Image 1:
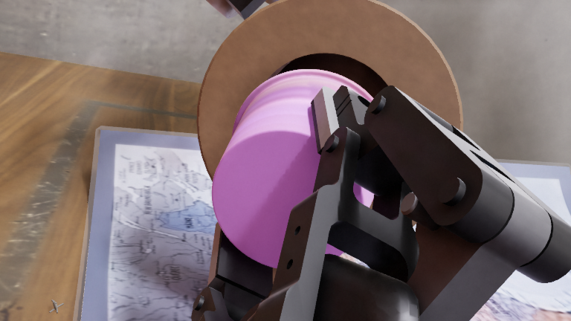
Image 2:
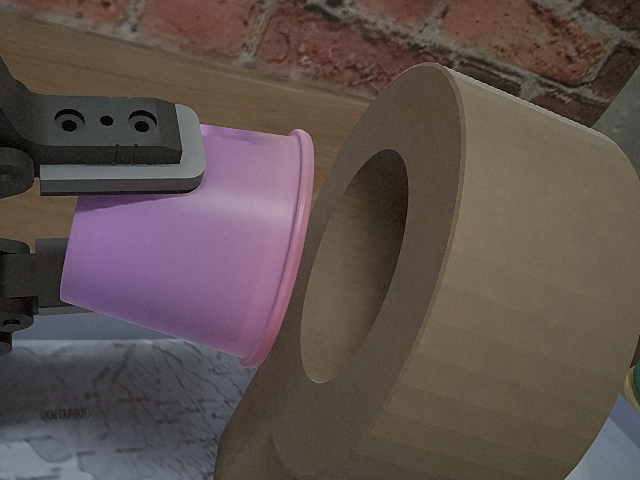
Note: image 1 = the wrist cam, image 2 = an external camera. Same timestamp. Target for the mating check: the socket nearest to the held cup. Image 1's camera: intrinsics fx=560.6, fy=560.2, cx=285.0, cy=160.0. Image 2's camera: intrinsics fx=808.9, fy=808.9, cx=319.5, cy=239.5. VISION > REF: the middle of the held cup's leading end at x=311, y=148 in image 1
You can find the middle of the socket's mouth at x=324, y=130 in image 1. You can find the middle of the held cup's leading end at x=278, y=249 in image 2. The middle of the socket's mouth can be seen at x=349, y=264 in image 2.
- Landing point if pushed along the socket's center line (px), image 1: x=317, y=138
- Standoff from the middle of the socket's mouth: 20 mm
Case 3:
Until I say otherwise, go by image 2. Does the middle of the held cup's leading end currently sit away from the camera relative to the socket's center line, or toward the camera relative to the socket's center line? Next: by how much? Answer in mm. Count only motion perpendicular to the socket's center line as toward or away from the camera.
4 mm away
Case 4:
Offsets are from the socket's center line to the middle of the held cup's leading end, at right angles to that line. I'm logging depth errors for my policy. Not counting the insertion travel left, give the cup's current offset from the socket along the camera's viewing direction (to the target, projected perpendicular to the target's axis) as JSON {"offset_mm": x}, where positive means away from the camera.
{"offset_mm": 4}
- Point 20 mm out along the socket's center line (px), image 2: x=283, y=242
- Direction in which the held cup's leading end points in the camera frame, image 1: [0.20, -0.36, 0.91]
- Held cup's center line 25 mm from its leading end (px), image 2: x=190, y=229
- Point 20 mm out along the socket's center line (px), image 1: x=318, y=140
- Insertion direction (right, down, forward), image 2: [0.91, 0.31, 0.28]
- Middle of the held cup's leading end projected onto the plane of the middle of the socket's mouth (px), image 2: x=342, y=270
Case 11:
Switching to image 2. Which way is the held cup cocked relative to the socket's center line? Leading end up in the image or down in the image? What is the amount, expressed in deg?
5° up
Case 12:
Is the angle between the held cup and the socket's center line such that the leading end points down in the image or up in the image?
Up
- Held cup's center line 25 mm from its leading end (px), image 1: x=300, y=170
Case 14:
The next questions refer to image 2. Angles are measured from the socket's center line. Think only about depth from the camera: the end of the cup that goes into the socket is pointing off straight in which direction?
Toward the camera
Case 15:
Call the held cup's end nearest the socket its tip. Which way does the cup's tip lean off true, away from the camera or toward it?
Toward
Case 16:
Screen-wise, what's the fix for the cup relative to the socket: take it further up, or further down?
Take it further up on the screen.
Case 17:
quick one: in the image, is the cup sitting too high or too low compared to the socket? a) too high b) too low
b
